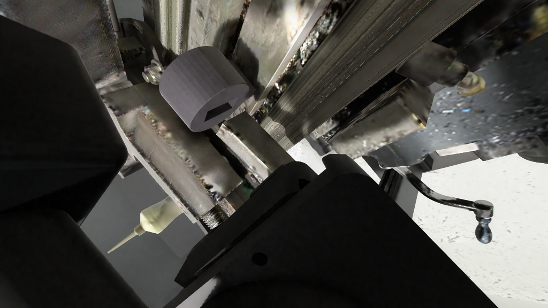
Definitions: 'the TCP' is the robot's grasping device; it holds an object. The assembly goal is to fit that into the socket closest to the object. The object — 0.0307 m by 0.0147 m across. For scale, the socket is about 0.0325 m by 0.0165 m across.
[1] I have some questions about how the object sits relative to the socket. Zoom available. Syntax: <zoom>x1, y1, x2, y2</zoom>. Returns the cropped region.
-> <zoom>150, 60, 290, 200</zoom>
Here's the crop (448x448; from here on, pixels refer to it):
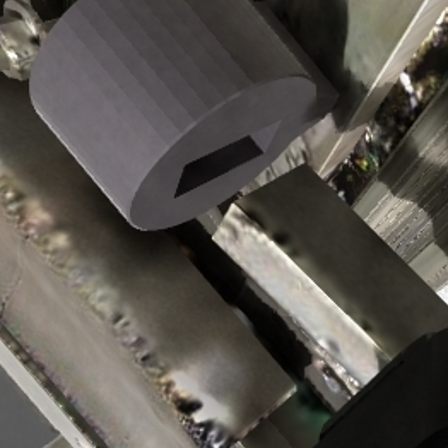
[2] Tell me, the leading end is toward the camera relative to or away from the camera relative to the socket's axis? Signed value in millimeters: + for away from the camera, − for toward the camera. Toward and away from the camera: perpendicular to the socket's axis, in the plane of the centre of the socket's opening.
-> -6
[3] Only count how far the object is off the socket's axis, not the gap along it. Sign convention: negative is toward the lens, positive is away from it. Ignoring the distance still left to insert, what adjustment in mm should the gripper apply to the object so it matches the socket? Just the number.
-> 6
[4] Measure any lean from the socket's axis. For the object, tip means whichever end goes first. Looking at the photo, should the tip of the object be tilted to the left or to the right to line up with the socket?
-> To the right.
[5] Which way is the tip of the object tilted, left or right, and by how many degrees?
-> Left, 6 degrees
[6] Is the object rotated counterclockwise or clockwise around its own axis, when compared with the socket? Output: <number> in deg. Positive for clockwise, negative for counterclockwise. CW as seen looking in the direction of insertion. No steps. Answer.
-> 13
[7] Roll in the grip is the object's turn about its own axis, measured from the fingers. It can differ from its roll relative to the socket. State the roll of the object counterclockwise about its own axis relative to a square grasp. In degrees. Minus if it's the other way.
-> 25
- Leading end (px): (260, 198)
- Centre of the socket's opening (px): (229, 158)
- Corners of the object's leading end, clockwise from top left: (232, 201), (305, 160), (282, 195), (210, 238)
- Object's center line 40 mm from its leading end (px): (369, 306)
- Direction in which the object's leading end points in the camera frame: [-0.71, -0.70, -0.04]
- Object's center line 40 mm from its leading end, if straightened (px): (358, 316)
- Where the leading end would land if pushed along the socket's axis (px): (223, 153)
